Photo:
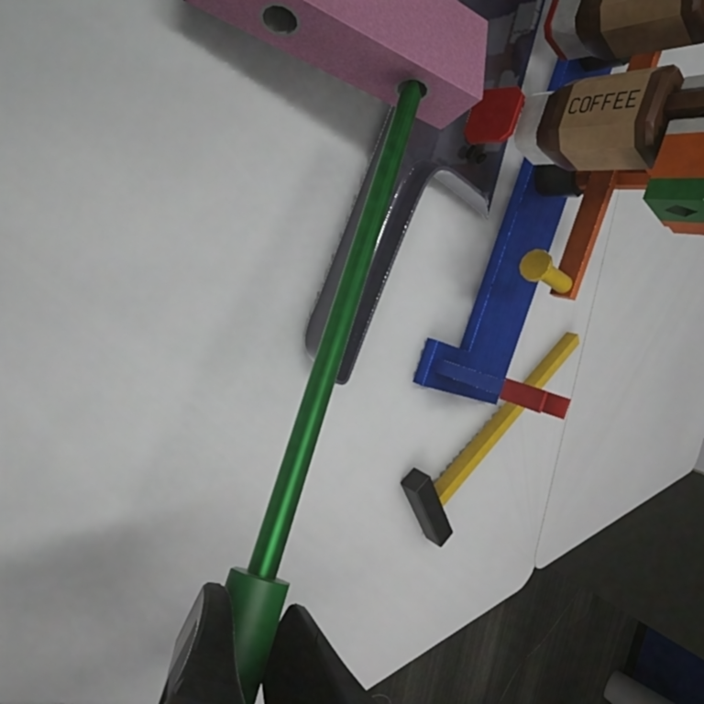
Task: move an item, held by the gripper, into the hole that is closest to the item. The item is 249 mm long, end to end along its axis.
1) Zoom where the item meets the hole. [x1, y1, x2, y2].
[340, 40, 480, 180]
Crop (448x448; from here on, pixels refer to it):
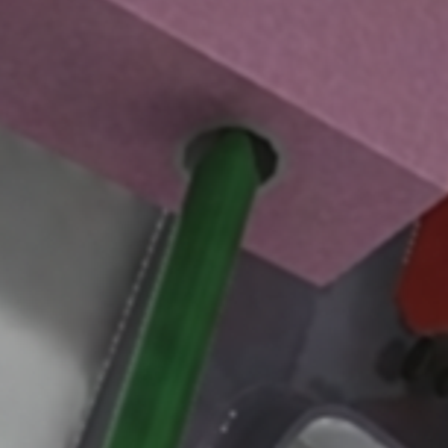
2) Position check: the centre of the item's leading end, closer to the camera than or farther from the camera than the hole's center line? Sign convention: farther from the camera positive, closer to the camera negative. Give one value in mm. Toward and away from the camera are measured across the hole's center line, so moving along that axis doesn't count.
-8
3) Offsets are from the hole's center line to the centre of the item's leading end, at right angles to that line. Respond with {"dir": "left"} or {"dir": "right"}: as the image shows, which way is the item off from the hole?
{"dir": "right"}
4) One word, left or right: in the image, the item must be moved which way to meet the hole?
left
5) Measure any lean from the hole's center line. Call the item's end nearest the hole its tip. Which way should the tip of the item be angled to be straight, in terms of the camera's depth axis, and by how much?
Toward the camera, 10°
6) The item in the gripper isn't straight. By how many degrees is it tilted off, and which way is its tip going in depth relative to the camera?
10°, tip away from the camera
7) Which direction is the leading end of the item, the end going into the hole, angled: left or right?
right
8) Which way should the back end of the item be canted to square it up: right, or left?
It should be canted right.
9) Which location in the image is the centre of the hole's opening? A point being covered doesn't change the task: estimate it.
[230, 160]
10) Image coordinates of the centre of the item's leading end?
[238, 138]
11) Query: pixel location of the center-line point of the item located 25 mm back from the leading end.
[195, 277]
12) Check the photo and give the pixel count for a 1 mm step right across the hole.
7.0
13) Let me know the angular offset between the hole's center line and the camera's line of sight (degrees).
52
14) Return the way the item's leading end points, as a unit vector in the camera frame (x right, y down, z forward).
[0.27, -0.90, 0.34]
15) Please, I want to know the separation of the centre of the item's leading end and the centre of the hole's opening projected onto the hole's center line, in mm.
3
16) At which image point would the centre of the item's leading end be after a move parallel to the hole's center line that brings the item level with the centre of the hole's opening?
[240, 118]
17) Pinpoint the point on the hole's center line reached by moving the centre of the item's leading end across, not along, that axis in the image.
[228, 180]
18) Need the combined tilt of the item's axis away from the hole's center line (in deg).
14
